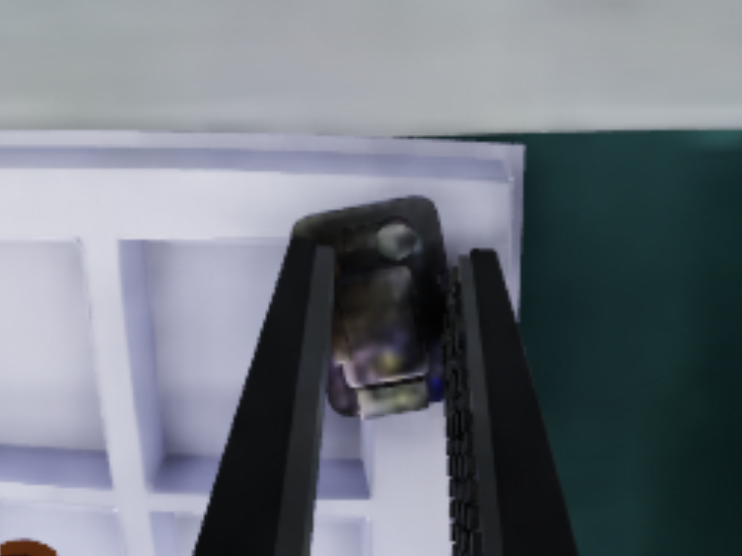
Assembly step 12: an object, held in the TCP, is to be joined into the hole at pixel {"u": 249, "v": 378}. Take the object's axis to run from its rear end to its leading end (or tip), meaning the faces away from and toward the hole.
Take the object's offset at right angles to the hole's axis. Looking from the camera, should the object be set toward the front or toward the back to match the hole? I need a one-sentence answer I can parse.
It should be set toward the back.

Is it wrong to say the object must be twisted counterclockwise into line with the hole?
Yes

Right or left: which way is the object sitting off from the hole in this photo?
right

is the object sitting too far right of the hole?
yes

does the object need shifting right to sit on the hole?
no
